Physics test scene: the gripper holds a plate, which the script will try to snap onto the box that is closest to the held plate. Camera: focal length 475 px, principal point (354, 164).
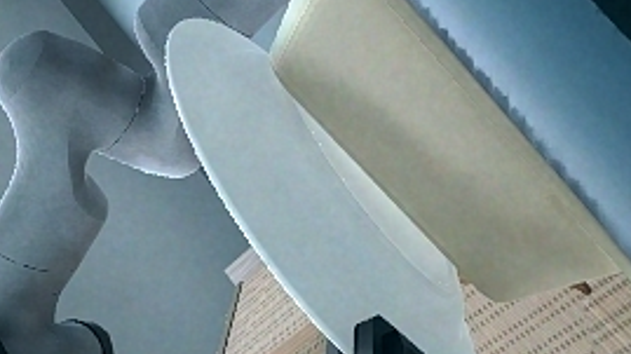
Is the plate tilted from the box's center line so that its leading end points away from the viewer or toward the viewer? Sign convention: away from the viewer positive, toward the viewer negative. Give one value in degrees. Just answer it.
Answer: +4
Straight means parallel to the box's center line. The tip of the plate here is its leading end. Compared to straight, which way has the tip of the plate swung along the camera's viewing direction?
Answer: Away from the camera
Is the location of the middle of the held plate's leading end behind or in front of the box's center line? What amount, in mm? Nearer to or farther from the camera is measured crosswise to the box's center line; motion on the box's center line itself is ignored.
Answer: Can't tell exactly from this view: somewhere between 14.0 mm in front and 7.0 mm behind. A closer look or another angle would help.
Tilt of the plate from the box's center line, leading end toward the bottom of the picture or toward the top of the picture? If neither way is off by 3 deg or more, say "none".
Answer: Down
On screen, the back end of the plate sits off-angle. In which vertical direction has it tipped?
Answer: Up
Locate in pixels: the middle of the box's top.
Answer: (388, 166)
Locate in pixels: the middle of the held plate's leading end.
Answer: (377, 173)
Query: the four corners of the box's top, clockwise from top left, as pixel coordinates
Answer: (261, 68), (302, 50), (469, 229), (496, 313)
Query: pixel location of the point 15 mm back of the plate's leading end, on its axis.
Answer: (352, 191)
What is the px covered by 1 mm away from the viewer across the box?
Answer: 0.5
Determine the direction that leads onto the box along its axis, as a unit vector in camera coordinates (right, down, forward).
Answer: [0.73, -0.63, -0.27]
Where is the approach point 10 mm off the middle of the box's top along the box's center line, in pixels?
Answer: (372, 180)
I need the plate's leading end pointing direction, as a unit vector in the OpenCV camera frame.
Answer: [0.78, -0.59, -0.21]
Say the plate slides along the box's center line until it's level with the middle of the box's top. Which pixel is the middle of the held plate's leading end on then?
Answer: (386, 164)
